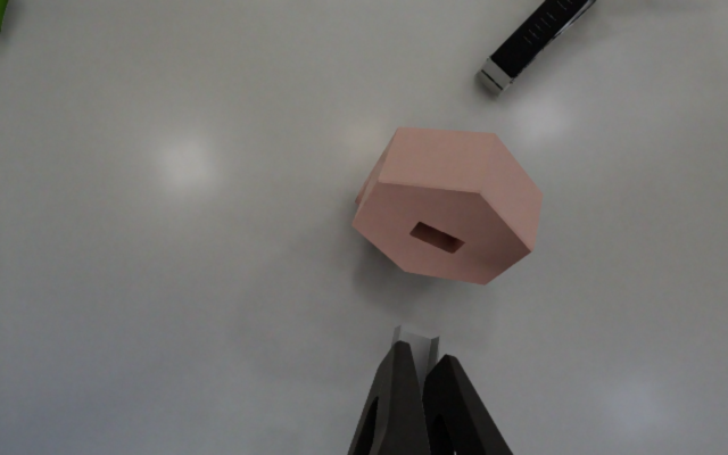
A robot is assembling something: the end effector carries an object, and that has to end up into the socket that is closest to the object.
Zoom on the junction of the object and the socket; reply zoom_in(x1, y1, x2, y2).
zoom_in(330, 210, 540, 420)
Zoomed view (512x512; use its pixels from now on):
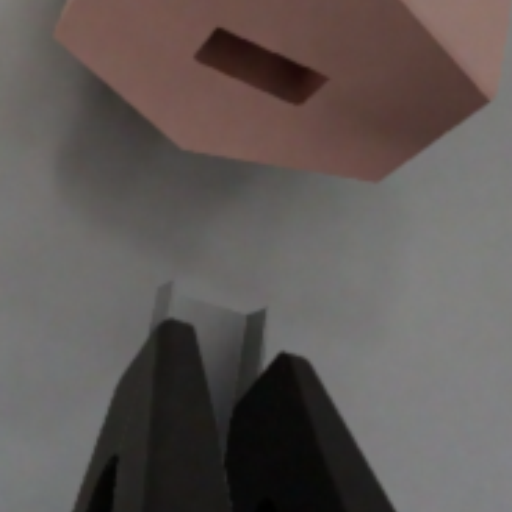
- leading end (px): (212, 298)
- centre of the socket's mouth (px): (259, 68)
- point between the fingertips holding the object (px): (213, 366)
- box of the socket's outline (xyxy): [191, 26, 330, 107]
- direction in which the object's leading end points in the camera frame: [0.20, -0.89, 0.42]
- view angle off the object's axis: 75 deg
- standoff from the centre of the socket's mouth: 29 mm
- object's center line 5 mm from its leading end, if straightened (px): (201, 338)
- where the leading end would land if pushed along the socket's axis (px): (270, 92)
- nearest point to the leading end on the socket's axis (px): (199, 277)

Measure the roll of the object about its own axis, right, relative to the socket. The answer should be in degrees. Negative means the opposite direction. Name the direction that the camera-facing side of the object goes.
3

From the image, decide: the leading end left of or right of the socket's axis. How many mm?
2 mm right

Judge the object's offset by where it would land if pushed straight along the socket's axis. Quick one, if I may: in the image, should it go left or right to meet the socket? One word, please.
left

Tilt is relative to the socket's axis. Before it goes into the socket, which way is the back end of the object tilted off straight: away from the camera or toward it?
The back end is tilted 7° away from the camera.

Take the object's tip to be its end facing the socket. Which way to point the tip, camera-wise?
Away from the camera.

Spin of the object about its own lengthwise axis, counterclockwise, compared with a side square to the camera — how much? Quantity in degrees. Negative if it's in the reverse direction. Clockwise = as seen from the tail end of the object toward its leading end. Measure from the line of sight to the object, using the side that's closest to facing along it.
-21

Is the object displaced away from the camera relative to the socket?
Yes

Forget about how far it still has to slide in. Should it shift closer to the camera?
Yes
